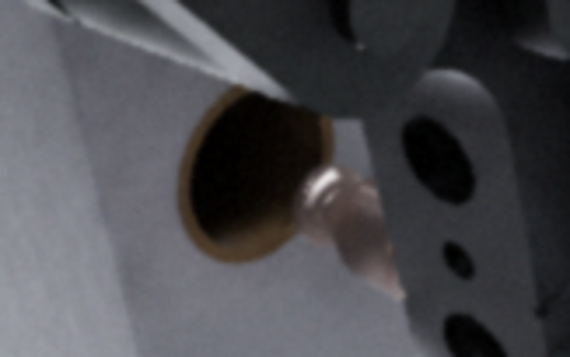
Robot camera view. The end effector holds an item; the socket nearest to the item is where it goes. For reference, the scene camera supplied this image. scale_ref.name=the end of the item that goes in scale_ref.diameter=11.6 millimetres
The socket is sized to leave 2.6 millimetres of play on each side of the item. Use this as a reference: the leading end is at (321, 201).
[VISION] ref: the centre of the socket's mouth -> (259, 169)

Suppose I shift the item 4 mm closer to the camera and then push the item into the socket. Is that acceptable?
Not yet. Tilt the item's tail end 2.9 degrees farther from the camera, pivoting on its leading end. Then make that move, and slide it straight in.
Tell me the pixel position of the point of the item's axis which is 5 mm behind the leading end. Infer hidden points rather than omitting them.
(354, 215)
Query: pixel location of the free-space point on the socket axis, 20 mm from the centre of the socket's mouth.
(401, 232)
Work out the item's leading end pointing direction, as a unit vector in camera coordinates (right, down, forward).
[-0.75, -0.23, 0.62]
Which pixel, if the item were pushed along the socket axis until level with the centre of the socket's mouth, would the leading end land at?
(284, 185)
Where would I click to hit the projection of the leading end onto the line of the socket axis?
(296, 185)
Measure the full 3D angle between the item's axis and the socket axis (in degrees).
3.4 degrees
